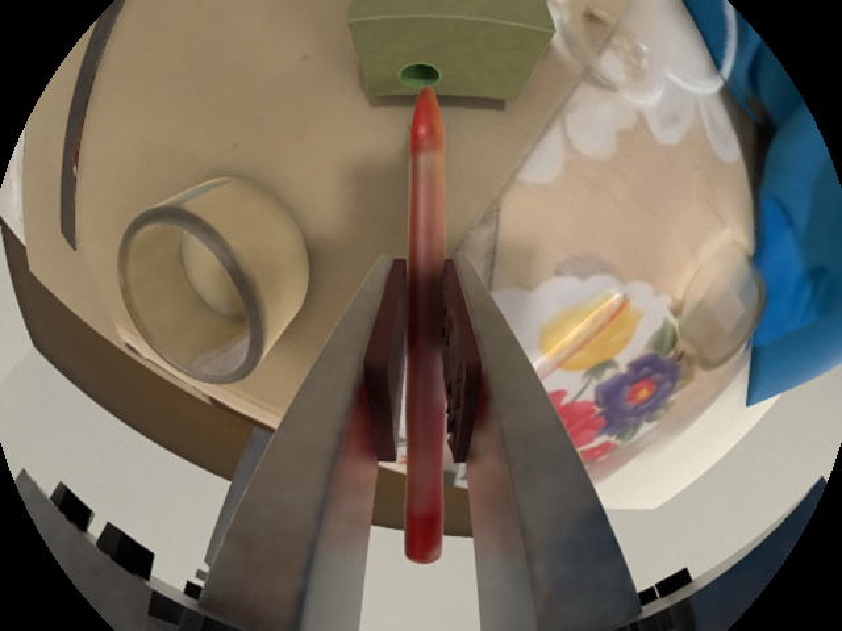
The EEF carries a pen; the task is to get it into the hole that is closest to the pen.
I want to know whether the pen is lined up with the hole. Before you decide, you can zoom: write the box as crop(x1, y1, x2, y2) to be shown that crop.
crop(320, 0, 530, 210)
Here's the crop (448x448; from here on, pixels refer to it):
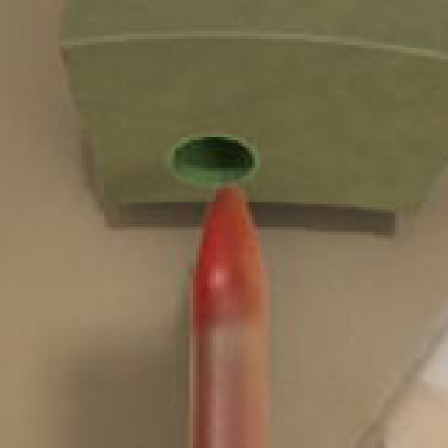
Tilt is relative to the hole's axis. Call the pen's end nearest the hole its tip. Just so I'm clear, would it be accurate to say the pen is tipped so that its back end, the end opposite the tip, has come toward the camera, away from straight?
Yes
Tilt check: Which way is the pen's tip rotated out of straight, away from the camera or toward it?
The tip is rotated 8° away from the camera.
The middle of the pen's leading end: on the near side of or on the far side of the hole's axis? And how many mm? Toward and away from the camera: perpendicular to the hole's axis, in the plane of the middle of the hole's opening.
2 mm to the near side
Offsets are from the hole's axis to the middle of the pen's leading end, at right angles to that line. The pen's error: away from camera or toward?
Toward the camera.
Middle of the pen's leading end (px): [228, 192]
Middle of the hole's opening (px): [213, 161]
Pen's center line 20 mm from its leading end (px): [228, 290]
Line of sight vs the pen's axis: 46 deg
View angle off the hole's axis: 51 deg
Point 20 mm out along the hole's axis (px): [212, 259]
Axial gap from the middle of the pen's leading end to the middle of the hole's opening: 8 mm
